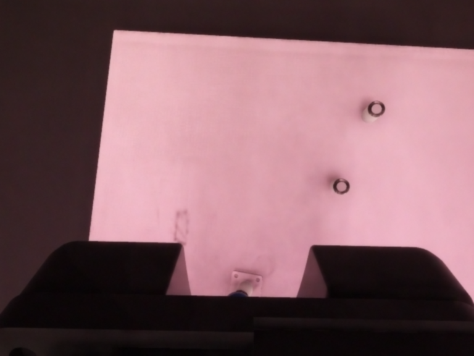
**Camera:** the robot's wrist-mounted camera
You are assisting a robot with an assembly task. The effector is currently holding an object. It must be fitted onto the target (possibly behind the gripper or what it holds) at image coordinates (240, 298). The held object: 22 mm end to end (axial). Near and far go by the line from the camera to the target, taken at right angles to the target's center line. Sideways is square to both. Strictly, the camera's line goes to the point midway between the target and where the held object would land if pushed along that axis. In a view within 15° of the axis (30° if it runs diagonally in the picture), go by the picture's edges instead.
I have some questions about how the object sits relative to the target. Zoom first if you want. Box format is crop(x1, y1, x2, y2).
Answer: crop(190, 250, 290, 350)
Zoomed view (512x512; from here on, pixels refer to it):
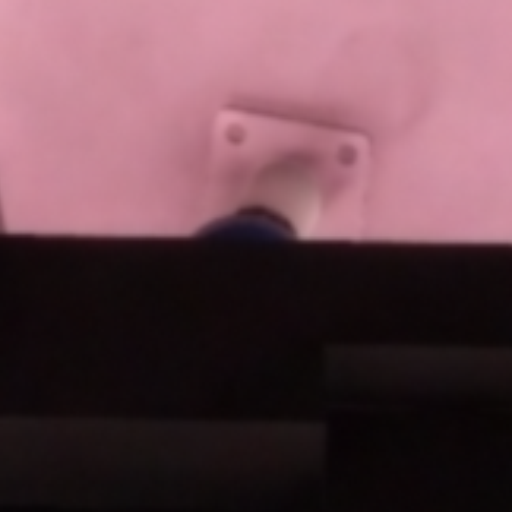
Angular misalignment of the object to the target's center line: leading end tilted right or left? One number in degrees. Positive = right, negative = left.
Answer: -8
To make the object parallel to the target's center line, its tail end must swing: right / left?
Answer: Left
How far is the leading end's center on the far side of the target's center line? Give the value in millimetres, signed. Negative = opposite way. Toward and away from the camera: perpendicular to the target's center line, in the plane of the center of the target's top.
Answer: 0.1
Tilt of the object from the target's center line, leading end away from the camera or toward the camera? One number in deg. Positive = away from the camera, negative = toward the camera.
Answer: 8
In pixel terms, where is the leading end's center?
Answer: (242, 289)
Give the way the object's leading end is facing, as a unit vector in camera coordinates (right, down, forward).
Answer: [0.00, 0.06, 1.00]
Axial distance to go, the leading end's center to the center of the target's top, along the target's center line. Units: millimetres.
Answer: 9.7 mm
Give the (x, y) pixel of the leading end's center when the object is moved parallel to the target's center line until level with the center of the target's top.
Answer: (260, 252)
